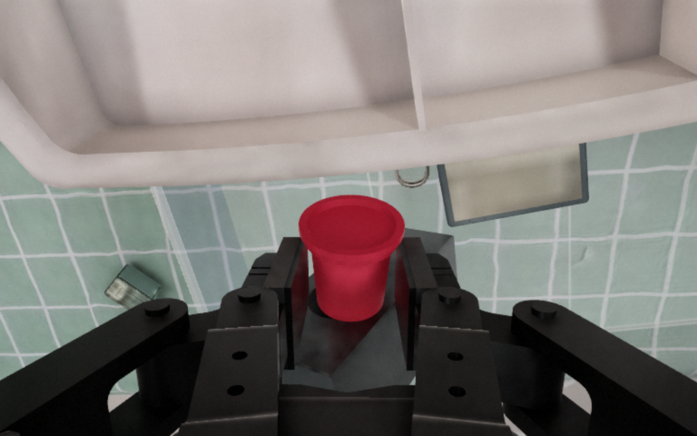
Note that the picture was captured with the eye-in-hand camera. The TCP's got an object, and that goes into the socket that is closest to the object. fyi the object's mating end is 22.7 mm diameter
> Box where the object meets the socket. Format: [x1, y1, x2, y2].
[240, 140, 490, 390]
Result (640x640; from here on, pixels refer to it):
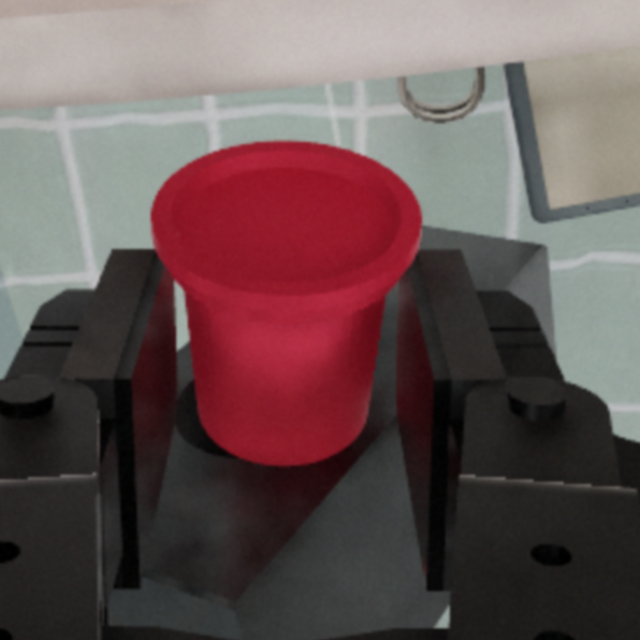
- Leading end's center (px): (282, 416)
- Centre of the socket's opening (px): (266, 399)
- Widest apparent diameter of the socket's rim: 188 px
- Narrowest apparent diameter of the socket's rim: 107 px
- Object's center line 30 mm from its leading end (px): (286, 214)
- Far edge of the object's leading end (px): (274, 363)
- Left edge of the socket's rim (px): (173, 417)
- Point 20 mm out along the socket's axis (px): (239, 263)
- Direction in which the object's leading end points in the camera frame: [-0.01, 0.83, 0.56]
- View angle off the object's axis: 47°
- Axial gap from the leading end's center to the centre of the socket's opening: 0.0020 m
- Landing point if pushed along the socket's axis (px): (285, 429)
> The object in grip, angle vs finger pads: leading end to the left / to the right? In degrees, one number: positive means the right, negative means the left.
-1
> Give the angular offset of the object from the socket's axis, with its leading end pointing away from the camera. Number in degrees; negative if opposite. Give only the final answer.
9
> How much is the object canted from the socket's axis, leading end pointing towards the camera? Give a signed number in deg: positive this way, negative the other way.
-9
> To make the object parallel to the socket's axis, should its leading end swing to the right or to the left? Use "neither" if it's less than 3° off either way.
Right
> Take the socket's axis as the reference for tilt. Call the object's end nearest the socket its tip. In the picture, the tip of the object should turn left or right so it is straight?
right
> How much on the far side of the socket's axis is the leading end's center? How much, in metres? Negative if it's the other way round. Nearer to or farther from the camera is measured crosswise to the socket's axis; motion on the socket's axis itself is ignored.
-0.0072
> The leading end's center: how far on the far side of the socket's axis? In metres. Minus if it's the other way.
-0.0072
